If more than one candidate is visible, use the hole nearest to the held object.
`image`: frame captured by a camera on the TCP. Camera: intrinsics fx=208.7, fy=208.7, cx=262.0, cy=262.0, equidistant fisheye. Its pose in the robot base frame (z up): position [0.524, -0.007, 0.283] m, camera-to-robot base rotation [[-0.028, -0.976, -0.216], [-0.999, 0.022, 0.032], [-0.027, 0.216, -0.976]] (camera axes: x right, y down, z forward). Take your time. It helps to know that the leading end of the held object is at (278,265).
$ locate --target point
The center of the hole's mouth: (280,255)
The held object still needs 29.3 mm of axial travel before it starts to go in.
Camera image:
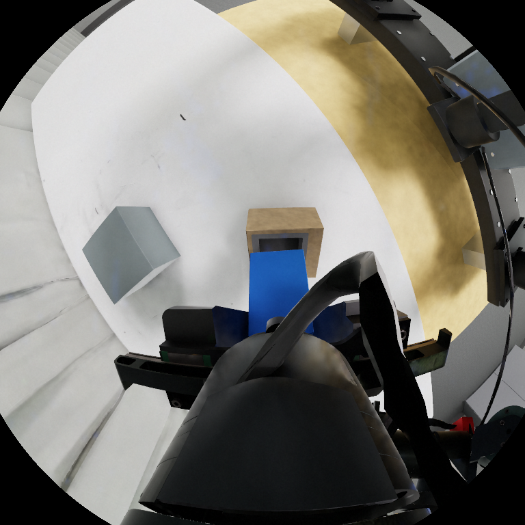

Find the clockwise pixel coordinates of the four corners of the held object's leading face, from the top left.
(249,252), (303,248), (301,276), (257,279)
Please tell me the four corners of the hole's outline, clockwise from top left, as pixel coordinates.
(257,238), (302,237), (299,270), (259,272)
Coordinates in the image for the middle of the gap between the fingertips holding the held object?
(280,315)
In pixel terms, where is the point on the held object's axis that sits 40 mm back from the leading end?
(280,306)
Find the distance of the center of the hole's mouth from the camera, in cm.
22.3 cm
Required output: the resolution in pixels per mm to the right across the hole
0.9
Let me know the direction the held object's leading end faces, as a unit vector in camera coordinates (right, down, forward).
[-0.01, -0.83, 0.55]
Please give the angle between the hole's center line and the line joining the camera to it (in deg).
41°
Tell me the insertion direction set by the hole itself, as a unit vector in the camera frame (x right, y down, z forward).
[0.01, -0.68, 0.74]
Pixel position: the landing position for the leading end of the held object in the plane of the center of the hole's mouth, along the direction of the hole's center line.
(276,245)
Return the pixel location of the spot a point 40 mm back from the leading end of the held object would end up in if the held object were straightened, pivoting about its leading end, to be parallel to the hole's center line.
(280,300)
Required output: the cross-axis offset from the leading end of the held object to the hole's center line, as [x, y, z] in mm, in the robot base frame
[-11.9, -3.7, -6.9]
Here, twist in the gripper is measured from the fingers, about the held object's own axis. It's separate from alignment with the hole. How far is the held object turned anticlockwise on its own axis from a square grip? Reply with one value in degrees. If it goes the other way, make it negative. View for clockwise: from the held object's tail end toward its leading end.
1
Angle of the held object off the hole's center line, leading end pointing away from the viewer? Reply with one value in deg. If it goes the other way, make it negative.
-14
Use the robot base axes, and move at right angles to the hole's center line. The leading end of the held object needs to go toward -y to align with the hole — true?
yes
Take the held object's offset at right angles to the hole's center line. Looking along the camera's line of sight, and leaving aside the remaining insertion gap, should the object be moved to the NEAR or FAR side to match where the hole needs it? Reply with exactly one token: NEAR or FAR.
FAR
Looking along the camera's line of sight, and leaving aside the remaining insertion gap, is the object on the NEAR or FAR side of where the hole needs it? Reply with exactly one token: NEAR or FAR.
NEAR
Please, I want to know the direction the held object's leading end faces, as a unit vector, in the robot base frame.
[0.69, 0.01, -0.72]
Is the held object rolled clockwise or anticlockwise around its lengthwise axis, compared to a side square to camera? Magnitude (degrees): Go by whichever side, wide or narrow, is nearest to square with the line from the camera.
anticlockwise, 1°
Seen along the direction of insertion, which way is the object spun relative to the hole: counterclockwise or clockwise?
It's spun counterclockwise.
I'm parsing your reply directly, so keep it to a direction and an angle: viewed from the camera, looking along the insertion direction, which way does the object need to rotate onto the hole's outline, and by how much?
clockwise 4°
